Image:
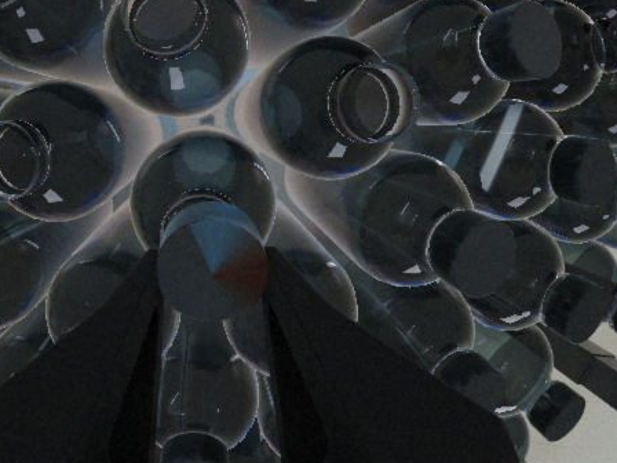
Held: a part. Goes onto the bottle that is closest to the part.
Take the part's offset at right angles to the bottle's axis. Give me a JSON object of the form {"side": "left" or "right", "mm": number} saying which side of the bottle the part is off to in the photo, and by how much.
{"side": "right", "mm": 2.9}

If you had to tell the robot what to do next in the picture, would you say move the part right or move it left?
I'd say move it left.

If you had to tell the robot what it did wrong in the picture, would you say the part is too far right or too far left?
I'd say it's too far right.

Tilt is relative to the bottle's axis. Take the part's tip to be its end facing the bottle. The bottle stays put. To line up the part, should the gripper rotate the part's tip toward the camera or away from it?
Rotate the tip 4° away from the camera.
